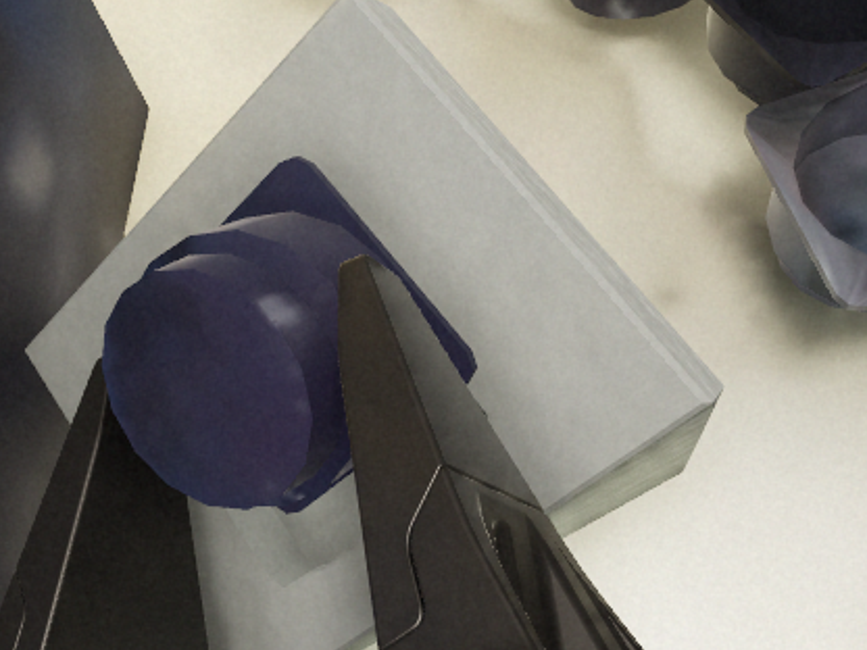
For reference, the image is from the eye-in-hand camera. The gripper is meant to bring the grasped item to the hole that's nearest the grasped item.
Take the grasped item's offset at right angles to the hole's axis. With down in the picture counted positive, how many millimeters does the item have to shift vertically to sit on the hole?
9.1 mm

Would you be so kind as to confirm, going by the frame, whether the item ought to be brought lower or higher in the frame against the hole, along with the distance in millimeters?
Lower, 9.1 mm

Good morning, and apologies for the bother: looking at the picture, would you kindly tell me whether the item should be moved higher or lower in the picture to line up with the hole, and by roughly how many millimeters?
Lower, by 9.1 mm

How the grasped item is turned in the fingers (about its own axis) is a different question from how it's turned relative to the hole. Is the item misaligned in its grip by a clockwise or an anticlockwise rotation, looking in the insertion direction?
Anticlockwise

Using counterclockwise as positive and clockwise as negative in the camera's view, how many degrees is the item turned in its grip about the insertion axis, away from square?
+19.6°

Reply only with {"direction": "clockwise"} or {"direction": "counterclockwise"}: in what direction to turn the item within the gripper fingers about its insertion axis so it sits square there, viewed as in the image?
{"direction": "clockwise"}

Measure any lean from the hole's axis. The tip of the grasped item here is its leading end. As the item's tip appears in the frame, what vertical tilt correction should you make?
Tip tilted down

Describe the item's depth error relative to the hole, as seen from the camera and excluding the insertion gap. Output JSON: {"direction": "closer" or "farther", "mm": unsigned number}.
{"direction": "closer", "mm": 5.0}
